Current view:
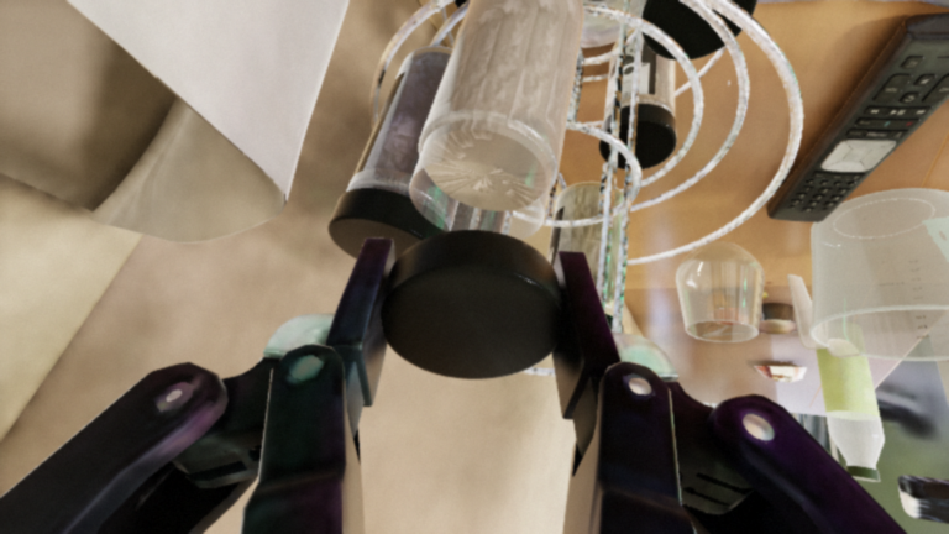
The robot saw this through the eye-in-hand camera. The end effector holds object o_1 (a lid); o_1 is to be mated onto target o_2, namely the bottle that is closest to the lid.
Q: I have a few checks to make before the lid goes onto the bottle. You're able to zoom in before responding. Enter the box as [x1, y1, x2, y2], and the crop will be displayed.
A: [280, 20, 640, 380]
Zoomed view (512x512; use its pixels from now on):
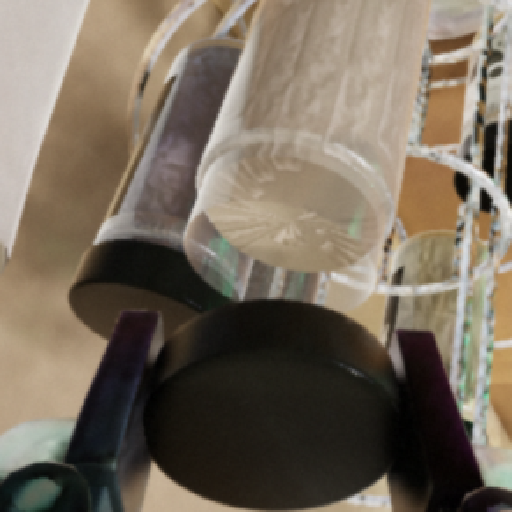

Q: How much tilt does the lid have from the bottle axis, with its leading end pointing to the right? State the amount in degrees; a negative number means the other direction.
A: -8

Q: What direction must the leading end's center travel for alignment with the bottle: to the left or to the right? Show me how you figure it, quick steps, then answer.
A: Leading end at [274, 392], bottle at [290, 221]
Gap along the axis ≈ 37.4 mm
Pushed straight on, it lands at [312, 233]
Its miss has a component of 24.3 px to the right
Scale that way ≈ 4.7 px/mm
Offset = 24.3 / 4.7 = 5.2 mm
Answer: Left

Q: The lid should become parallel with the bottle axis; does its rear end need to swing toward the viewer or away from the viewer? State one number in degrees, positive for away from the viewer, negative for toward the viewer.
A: +22

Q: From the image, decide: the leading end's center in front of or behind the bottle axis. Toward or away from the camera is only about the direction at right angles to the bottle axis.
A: Behind

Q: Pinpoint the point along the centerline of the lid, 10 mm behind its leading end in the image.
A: [272, 435]

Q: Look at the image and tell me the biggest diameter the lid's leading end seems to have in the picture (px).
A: 245 px

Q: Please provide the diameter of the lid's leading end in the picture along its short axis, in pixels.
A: 164 px

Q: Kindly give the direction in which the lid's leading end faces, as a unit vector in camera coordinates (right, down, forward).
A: [0.02, -0.70, 0.72]

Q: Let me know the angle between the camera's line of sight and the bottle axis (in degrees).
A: 52°

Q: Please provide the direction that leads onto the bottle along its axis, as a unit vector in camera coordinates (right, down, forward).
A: [0.22, -0.88, 0.42]

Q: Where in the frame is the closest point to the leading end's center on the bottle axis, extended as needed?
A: [248, 381]
